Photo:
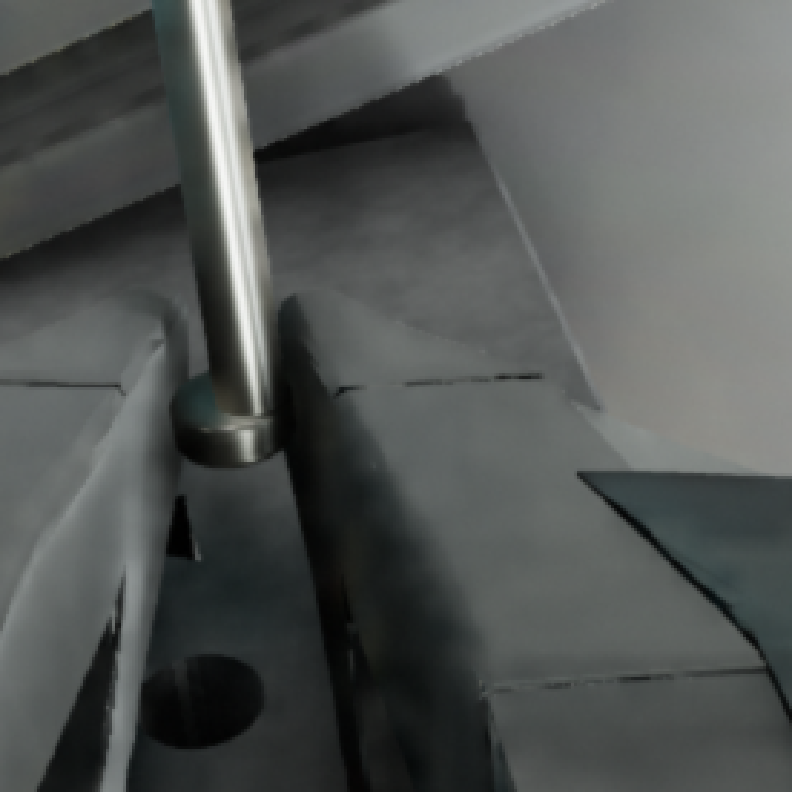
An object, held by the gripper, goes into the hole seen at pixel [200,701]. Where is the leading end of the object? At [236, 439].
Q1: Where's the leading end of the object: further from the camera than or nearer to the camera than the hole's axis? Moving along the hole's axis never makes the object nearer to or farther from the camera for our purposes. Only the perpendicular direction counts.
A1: further
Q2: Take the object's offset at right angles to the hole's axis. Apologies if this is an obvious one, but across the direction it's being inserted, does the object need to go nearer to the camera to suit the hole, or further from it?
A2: nearer
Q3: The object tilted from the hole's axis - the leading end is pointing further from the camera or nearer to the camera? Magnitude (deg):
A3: nearer, 7°
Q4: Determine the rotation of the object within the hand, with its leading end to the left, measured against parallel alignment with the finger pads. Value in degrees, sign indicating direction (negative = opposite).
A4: -7
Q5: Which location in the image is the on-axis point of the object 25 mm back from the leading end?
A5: [172, 31]
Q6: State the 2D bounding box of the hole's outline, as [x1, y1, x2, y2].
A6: [135, 655, 265, 748]
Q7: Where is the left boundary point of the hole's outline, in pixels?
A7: [135, 713]
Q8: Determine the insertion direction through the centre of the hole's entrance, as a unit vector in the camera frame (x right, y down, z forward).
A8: [0.10, 0.85, 0.52]
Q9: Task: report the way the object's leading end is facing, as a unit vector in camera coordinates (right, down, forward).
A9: [0.11, 0.91, 0.40]
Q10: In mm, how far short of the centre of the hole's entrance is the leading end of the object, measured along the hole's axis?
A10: 14 mm
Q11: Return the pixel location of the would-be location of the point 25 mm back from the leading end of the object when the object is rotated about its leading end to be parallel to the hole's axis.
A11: [176, 58]
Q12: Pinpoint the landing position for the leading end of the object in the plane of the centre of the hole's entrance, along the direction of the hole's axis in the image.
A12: [266, 630]
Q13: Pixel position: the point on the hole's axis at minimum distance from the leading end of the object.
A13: [166, 508]
